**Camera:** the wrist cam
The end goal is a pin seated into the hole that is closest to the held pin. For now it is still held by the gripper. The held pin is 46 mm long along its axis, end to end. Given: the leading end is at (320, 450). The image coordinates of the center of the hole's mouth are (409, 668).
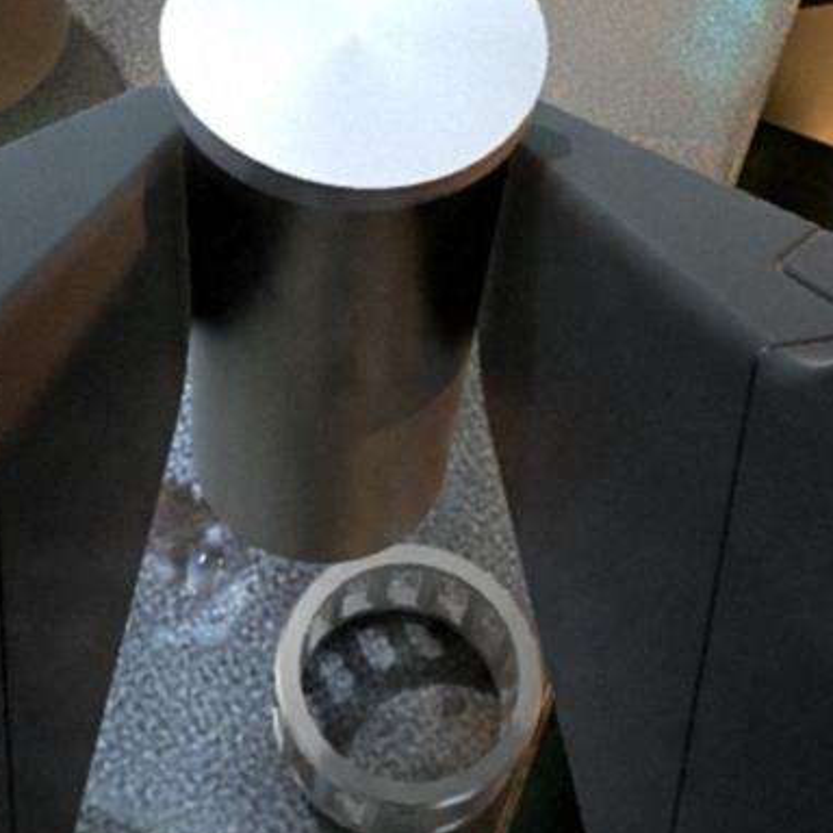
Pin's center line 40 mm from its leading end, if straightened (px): (352, 152)
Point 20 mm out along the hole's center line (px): (432, 591)
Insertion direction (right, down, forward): [-0.05, 0.55, 0.83]
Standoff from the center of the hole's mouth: 31.5 mm
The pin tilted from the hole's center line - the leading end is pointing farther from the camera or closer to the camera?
Closer
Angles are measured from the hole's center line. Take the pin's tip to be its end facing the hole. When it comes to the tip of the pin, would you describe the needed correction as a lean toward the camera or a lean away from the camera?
Away
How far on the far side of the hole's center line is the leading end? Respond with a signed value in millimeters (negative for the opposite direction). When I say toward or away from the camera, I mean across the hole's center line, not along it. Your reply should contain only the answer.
5.0
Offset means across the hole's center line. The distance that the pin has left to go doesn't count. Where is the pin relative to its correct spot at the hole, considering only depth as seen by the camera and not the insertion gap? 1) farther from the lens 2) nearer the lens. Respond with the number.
1
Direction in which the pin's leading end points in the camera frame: [-0.05, 0.63, 0.78]
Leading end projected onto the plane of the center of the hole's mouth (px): (305, 593)
